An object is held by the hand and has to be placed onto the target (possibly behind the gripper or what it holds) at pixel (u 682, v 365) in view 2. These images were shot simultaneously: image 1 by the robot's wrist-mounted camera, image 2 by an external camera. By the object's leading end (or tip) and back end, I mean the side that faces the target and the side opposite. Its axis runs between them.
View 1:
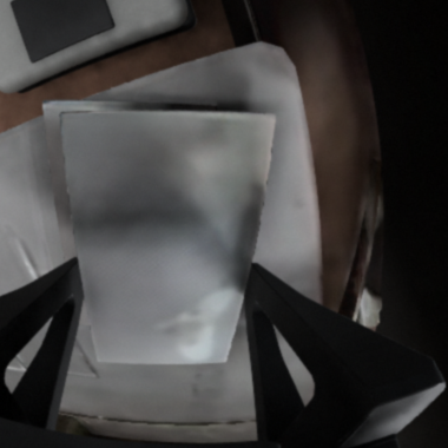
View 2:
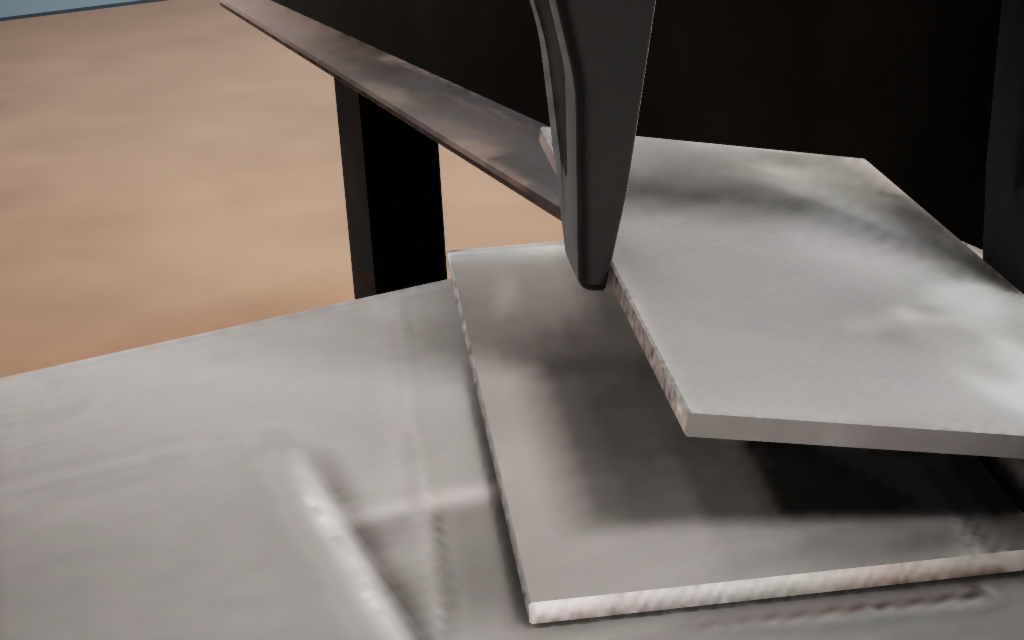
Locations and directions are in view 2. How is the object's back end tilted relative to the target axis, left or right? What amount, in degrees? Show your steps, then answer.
Leading end at [796, 270]
10 mm back along its center line: [811, 204]
If it were straight, that would be at [798, 204]
The difference has a component of 12.3 px right
At about 7.15 px/mm, that's 12.3 / 7.15 = 1.7 mm
Its back end leans asin(1.7 / 10) = 10° that way, so its leading end points left
Answer: Right, 10°
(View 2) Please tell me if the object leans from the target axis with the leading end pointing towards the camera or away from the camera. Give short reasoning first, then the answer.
If it were straight, the object would be seen about 69° from end-on
It's seen about 72° from end-on
Its back end leans 72 - 69 = 3° away from the camera, so its leading end points towards the camera
Answer: Towards
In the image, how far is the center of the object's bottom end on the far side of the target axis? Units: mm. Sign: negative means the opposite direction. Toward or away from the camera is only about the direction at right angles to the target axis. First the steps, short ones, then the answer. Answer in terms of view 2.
View 2: leading end at [796, 270], target at [682, 365]
View 1: leading end at [165, 271], target at [128, 246]
Let g be the gap along the axis, d the offset away from view 2's camera, and s the offset to the right in view 2
s ≈ 16.3 mm
In view 2 it looks 13.8 mm out along the axis: 0.91 g + 0.42 d - 0.02 s = 13.8
In view 1 it looks 3.1 mm out along the axis: 0.64 g - 0.77 d - 0.08 s = 3.1
Solving: g = 13.1 mm, d = 5.2 mm
Answer: 5.2
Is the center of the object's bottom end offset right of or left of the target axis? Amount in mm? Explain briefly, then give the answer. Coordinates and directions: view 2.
Leading end at [796, 270], target at [682, 365]
Gap along the axis ≈ 13.1 mm
Pushed straight on, it lands at [794, 352]
Its miss has a component of 111.9 px right
Scale that way ≈ 6.85 px/mm
Offset = 111.9 / 6.85 = 16.3 mm
Answer: Right, 16.3 mm
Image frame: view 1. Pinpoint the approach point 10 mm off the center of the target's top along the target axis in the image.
[121, 261]
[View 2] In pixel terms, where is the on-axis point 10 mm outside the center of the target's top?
[682, 302]
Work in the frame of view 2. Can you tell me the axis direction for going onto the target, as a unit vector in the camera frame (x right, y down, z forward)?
[0.05, 0.92, 0.39]
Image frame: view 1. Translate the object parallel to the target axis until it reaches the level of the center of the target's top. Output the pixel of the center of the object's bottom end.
[170, 249]
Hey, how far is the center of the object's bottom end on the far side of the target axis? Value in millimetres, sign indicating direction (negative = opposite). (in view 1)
-5.2
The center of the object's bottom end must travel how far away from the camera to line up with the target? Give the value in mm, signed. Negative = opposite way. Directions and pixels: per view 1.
5.2
